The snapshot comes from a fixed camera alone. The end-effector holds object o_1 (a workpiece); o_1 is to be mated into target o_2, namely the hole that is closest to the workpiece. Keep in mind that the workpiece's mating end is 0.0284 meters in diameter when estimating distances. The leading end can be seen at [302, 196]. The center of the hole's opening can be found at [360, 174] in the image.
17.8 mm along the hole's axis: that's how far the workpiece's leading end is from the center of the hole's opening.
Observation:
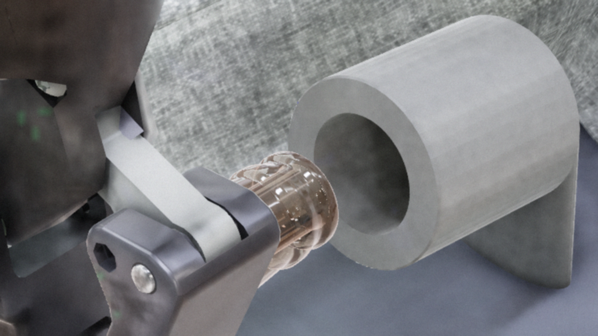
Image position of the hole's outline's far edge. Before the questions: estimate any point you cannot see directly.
[322, 192]
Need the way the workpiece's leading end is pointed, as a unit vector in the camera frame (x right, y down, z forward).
[0.66, -0.40, 0.64]
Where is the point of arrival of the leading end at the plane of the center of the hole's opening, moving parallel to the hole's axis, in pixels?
[351, 173]
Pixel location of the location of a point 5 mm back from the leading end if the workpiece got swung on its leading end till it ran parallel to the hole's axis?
[289, 202]
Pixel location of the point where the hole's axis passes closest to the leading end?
[312, 197]
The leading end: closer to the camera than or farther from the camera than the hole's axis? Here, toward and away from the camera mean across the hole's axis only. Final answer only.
farther
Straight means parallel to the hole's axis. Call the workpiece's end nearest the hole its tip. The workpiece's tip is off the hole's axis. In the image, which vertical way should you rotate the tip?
Down
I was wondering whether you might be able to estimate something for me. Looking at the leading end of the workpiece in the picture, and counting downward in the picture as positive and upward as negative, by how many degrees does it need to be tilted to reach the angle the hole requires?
+5°
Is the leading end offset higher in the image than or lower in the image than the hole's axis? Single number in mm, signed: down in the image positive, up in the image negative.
-1.3
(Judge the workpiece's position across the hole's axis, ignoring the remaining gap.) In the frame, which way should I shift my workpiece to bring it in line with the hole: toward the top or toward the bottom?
bottom
